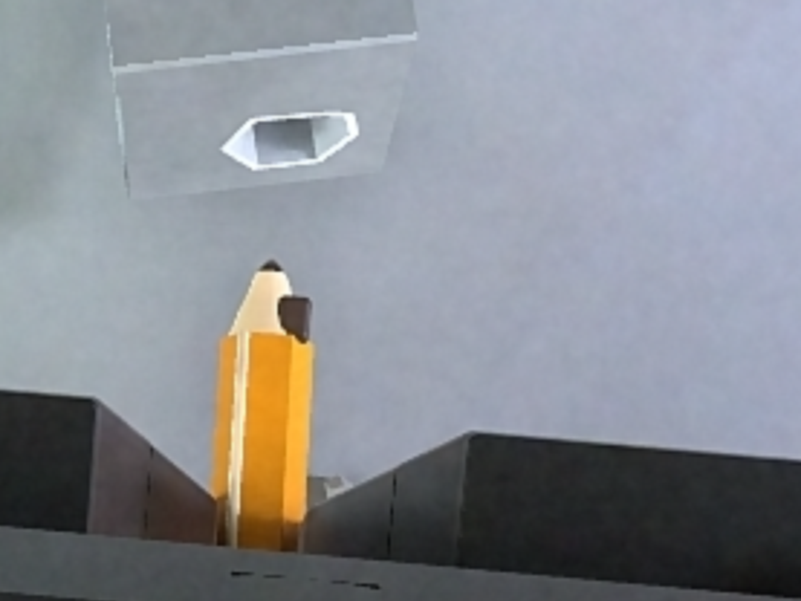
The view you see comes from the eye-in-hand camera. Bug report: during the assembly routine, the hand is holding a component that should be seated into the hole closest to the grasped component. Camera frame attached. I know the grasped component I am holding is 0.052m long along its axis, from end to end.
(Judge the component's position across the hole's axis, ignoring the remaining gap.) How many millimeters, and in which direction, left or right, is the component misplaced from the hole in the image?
3.8 mm, left

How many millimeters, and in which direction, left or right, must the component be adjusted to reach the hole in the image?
3.8 mm, right

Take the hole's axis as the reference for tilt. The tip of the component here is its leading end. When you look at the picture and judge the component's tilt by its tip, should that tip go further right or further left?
The tip should go further left.

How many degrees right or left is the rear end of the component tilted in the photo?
11° left.

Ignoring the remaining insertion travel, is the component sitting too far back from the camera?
Yes.

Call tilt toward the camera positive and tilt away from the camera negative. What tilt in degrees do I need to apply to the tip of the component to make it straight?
-4°

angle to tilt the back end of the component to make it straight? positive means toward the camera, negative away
+4°
